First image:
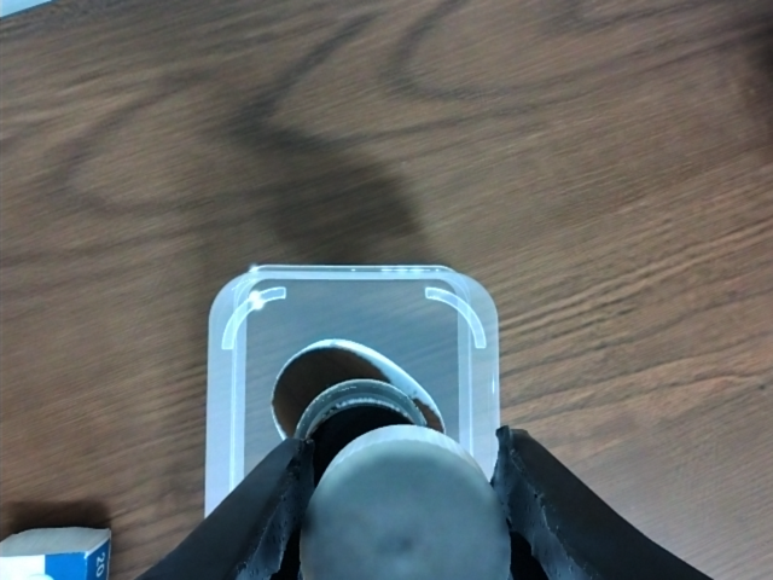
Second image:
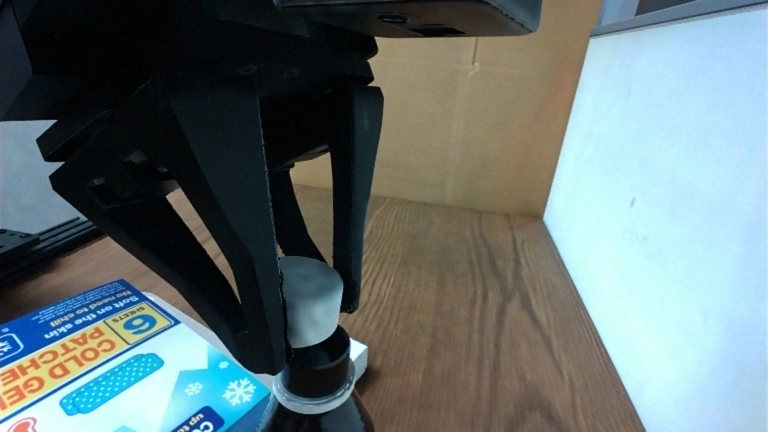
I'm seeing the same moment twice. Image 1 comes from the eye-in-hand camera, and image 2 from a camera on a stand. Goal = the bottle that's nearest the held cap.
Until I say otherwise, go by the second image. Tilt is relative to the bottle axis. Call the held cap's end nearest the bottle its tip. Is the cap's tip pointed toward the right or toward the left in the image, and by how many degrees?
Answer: Toward the left, 6°

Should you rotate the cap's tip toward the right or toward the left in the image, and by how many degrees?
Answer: Toward the right, 6°

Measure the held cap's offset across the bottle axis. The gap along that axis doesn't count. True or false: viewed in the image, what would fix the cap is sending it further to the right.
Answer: True

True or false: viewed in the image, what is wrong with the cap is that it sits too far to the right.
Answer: False

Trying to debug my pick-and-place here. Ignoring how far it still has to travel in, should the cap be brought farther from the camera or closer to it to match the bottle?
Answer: Farther
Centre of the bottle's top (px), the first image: (364, 470)
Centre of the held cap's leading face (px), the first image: (404, 518)
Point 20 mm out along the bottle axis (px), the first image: (367, 507)
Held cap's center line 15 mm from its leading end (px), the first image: (404, 550)
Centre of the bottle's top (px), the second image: (315, 340)
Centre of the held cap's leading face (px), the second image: (292, 316)
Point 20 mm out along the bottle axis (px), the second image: (316, 293)
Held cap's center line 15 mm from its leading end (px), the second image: (297, 277)
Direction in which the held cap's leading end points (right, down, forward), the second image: [-0.19, 0.92, 0.35]
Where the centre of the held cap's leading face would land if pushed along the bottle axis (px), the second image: (292, 344)
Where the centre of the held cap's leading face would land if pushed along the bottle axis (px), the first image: (398, 495)

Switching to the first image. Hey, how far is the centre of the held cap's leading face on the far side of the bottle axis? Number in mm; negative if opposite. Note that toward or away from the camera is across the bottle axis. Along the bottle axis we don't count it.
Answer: +5.7
